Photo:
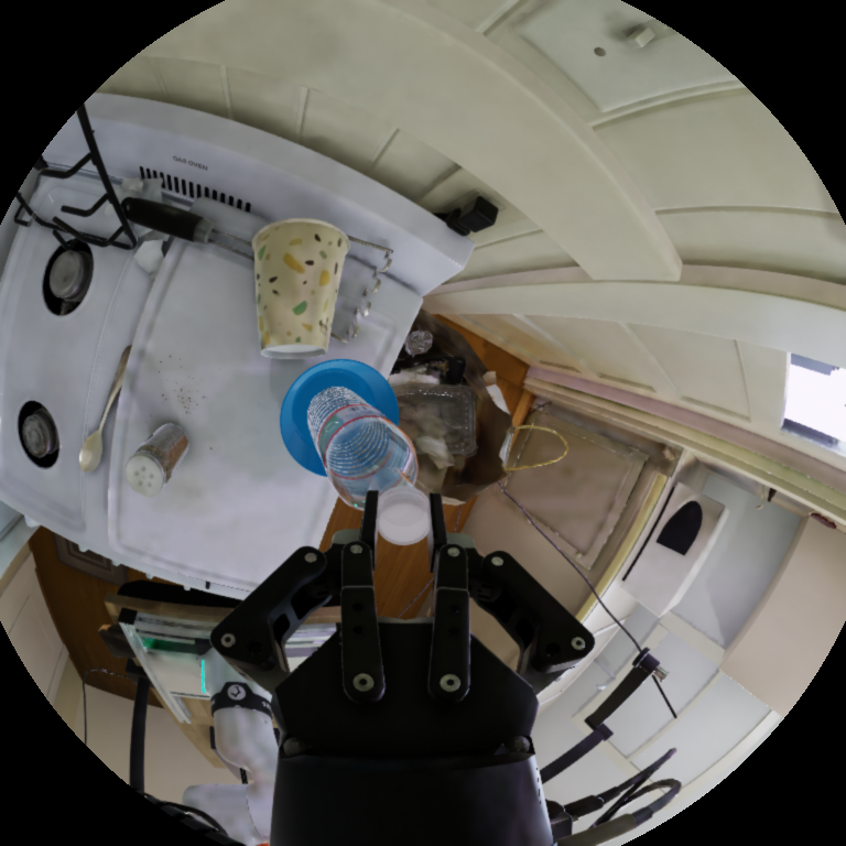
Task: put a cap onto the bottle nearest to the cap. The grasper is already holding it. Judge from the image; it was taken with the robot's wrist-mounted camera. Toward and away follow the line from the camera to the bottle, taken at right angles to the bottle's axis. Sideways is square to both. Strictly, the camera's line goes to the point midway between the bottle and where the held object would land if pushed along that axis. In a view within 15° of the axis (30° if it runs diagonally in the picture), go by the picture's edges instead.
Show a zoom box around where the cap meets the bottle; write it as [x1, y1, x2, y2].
[340, 440, 460, 560]
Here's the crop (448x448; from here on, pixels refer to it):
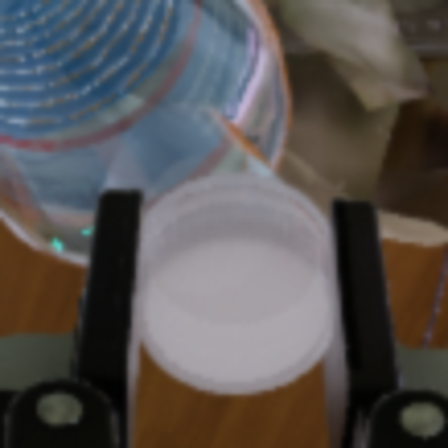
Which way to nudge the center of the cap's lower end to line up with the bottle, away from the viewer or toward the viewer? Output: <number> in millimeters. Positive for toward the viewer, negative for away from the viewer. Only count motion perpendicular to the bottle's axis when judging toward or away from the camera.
0.6
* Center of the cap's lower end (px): [234, 258]
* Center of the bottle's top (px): [211, 224]
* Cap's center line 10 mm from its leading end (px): [235, 299]
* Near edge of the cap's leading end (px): [185, 182]
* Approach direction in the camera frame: [-0.41, -0.27, 0.87]
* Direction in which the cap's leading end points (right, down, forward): [-0.07, -0.32, 0.95]
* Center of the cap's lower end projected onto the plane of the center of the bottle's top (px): [212, 228]
